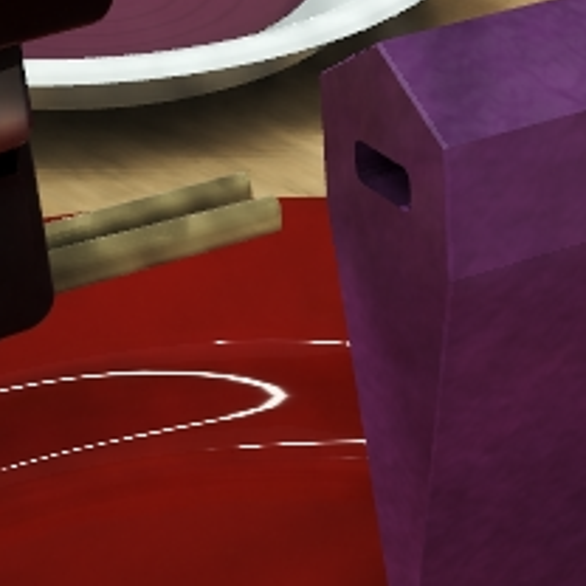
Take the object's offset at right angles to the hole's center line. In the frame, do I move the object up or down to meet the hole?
down
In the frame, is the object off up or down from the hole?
up
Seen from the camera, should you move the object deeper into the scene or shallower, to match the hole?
Deeper
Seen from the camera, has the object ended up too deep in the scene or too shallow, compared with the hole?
Too shallow
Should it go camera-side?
No.
